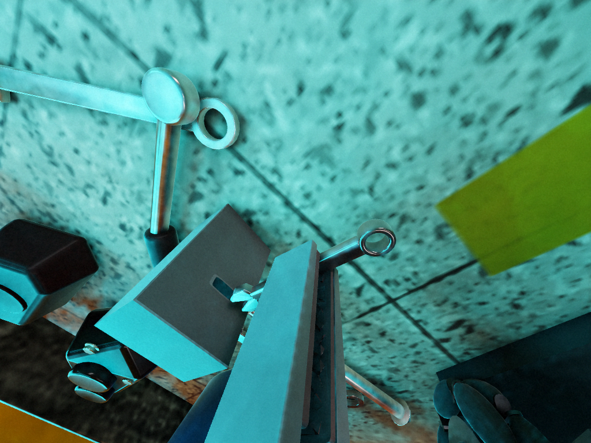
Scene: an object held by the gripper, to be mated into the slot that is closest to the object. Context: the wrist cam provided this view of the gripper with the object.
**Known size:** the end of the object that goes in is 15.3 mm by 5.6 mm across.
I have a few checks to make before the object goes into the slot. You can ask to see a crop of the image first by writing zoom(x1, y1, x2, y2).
zoom(180, 280, 290, 390)
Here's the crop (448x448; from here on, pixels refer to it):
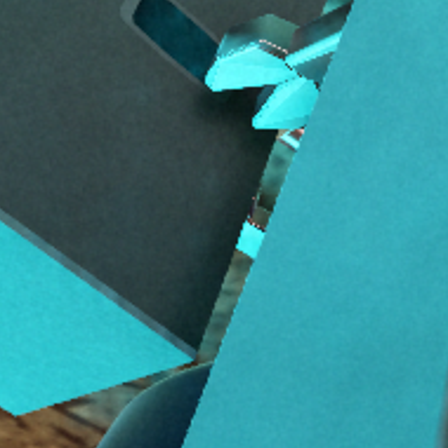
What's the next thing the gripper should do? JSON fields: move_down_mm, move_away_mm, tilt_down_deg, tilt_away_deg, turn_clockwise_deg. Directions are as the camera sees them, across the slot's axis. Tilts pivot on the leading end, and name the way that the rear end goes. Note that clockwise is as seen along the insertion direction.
{"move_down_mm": -8.9, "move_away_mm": 4.3, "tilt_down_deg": 0, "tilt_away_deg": 0, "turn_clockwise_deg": 1}
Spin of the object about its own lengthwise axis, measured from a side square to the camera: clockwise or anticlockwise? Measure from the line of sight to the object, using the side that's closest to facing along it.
anticlockwise
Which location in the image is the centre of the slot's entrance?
(183, 39)
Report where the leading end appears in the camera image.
(235, 92)
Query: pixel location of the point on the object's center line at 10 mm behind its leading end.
(294, 65)
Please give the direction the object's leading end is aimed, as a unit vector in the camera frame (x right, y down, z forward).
[-0.80, 0.47, 0.37]
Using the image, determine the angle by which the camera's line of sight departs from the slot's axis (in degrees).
44
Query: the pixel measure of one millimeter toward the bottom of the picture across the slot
7.6
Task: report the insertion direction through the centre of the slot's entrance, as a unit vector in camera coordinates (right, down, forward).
[-0.80, 0.47, 0.37]
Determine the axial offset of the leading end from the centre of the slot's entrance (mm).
9.1
